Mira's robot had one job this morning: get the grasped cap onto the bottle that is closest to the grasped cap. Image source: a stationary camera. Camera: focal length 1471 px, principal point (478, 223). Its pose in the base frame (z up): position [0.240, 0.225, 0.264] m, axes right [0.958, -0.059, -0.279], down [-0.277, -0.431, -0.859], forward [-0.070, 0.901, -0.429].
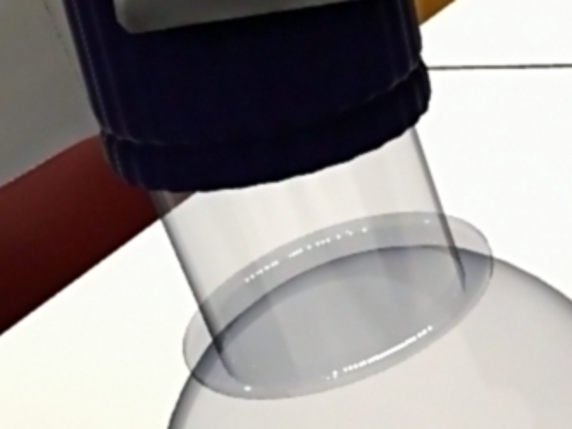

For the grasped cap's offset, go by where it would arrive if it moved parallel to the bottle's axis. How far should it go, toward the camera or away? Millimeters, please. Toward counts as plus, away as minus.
+0.7 mm

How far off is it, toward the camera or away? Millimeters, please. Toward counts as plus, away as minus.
-0.7 mm

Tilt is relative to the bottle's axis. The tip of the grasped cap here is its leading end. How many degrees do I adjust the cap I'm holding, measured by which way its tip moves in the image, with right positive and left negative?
7°

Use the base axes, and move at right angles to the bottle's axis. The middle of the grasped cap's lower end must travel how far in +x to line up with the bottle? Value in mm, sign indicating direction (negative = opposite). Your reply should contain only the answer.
+0.2

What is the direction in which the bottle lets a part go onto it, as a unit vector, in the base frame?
[0.00, 0.00, -1.00]

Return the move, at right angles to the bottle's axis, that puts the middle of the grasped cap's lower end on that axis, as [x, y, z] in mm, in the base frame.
[0.2, -0.7, 0.0]

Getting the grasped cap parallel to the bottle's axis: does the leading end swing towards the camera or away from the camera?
Away

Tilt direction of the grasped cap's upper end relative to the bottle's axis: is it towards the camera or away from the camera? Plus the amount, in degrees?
Away, 2°

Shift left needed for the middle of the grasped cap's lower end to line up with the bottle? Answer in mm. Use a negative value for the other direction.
-0.1

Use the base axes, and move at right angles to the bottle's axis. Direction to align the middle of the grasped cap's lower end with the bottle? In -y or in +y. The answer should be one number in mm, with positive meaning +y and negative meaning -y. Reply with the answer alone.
-0.7
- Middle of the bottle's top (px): (334, 291)
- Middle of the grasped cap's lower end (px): (272, 131)
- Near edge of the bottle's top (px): (363, 365)
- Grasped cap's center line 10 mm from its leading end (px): (248, 26)
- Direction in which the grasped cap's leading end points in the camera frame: [0.17, 0.91, 0.38]
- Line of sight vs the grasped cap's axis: 72°
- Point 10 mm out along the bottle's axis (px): (300, 201)
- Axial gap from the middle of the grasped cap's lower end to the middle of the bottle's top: 17.1 mm
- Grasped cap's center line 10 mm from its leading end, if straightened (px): (234, 31)
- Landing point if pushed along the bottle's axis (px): (333, 288)
